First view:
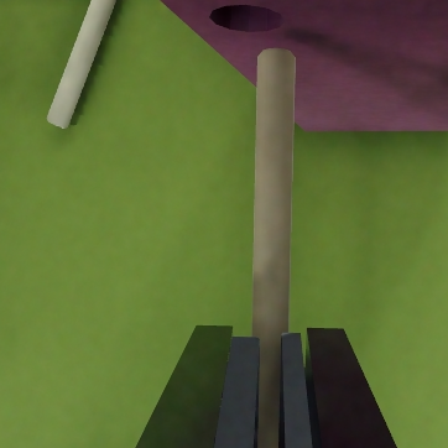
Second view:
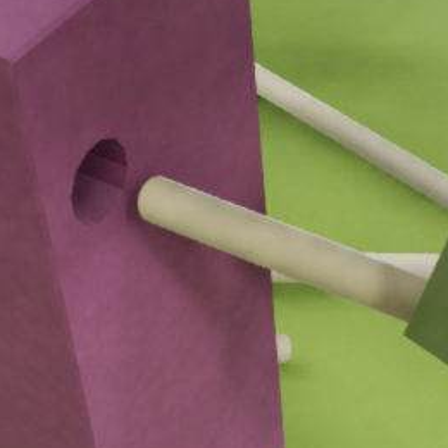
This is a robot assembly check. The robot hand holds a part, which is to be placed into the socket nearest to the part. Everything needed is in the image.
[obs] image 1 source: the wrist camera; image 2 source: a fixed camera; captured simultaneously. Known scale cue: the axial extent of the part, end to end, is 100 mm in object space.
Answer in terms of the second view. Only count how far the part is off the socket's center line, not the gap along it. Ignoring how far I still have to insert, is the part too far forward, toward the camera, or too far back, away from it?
It's too far back.

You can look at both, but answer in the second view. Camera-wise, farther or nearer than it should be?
Farther
